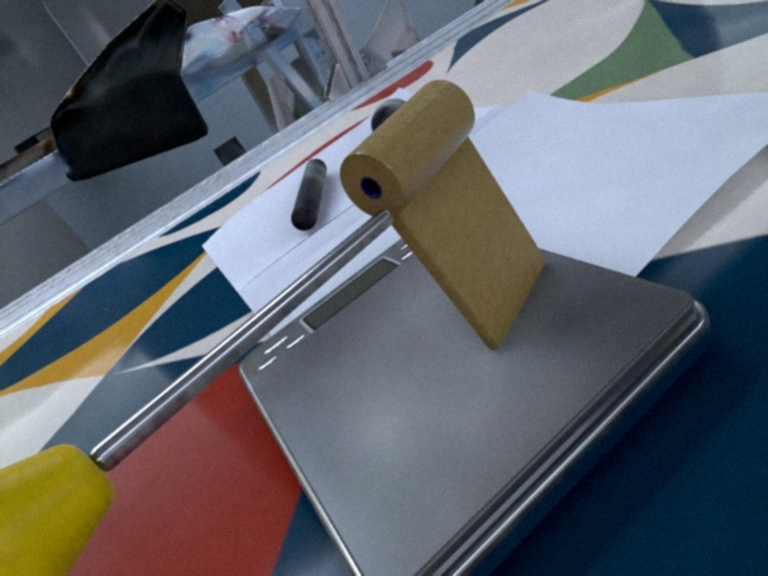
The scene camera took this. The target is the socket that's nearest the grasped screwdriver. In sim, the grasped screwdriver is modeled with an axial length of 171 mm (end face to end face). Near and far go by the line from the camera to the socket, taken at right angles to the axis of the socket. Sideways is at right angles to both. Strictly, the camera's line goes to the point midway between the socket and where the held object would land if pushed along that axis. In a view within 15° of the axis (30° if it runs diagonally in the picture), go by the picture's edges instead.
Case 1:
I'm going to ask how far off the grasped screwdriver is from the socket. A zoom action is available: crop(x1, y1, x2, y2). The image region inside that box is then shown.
crop(290, 130, 470, 310)
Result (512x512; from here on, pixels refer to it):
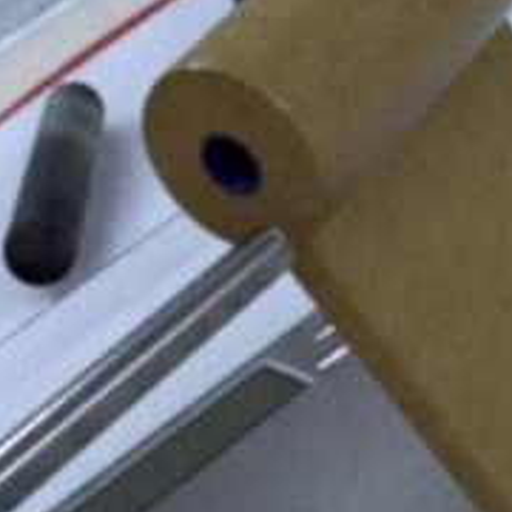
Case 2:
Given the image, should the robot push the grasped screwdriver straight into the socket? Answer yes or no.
No. Swing the grasped screwdriver's rear end 6 degrees right, pivoting on its leading end. Shift the grasped screwdriver 7.3 mm left and 0.5 mm to the near side. Then push it straight in.
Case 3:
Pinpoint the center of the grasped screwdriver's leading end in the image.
(278, 244)
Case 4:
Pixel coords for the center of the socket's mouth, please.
(230, 165)
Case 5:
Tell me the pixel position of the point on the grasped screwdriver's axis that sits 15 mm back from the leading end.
(164, 340)
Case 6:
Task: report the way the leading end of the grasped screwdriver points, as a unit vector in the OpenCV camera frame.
[0.59, -0.58, 0.57]
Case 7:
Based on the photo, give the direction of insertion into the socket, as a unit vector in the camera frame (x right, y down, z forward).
[0.52, -0.66, 0.54]
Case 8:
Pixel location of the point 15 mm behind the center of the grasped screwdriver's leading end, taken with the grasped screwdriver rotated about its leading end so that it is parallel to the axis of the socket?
(177, 357)
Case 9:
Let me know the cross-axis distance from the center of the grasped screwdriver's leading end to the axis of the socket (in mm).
7.3 mm
